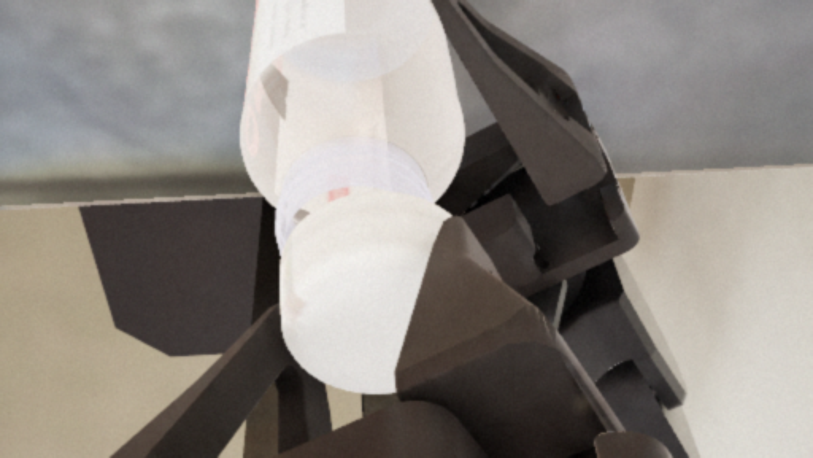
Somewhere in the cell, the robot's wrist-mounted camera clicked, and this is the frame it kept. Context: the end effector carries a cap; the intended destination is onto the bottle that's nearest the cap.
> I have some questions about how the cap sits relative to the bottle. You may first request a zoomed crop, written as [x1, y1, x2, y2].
[160, 60, 550, 450]
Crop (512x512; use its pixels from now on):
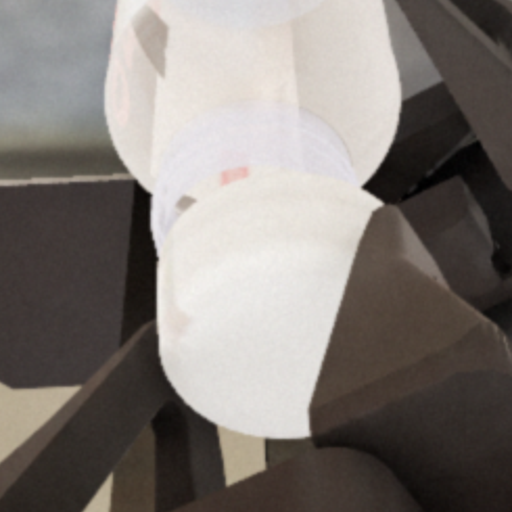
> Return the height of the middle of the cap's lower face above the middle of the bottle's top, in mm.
7 mm
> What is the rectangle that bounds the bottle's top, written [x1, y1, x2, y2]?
[157, 161, 360, 316]
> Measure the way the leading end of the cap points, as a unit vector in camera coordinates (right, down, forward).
[-0.06, -0.62, 0.78]
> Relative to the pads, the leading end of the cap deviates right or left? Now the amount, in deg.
Right, 0.1°
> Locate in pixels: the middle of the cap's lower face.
(286, 269)
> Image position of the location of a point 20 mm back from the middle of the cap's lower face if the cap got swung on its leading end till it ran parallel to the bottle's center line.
(292, 356)
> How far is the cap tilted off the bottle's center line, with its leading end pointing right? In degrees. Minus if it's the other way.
0.5
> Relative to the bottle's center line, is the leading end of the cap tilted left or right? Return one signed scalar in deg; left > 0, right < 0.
-0.5
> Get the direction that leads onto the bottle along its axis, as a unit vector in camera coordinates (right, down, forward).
[-0.07, -0.63, 0.77]
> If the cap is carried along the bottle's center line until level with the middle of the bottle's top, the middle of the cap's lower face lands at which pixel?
(284, 241)
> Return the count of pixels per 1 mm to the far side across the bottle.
4.5
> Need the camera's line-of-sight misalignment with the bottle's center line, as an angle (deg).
40.2°
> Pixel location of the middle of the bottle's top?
(258, 243)
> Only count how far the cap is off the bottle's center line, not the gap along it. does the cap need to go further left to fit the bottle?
yes
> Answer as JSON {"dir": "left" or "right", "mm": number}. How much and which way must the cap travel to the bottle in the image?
{"dir": "left", "mm": 4}
